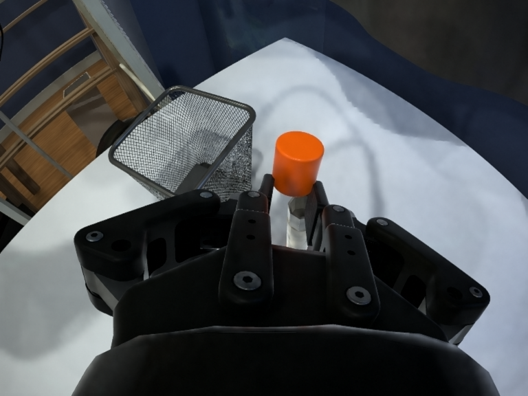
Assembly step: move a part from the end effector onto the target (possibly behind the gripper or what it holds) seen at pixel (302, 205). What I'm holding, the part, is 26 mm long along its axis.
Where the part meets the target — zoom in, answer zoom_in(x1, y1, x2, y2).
zoom_in(230, 130, 350, 250)
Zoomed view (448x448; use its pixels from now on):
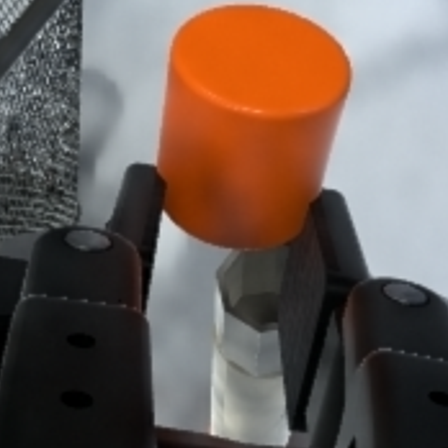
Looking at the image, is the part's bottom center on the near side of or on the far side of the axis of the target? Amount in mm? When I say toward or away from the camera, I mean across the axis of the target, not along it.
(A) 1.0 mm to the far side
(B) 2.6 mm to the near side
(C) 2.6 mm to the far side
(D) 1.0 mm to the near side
A
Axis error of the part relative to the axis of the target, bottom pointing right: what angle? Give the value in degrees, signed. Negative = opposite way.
-6
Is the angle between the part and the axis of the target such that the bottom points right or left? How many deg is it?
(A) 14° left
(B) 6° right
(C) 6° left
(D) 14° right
C
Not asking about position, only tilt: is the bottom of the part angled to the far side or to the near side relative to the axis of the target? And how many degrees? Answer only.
near side, 15°
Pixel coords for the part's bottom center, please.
[235, 193]
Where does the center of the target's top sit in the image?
[271, 282]
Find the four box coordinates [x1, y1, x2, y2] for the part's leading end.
[154, 138, 314, 254]
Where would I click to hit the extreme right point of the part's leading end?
[315, 204]
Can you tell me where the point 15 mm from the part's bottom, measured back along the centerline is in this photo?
[250, 117]
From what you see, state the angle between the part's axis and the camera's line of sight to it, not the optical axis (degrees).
46°
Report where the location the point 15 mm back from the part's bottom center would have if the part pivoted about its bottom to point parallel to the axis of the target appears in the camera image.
[236, 137]
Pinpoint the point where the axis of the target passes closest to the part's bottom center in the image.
[279, 201]
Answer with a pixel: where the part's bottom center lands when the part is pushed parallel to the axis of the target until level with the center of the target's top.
[233, 274]
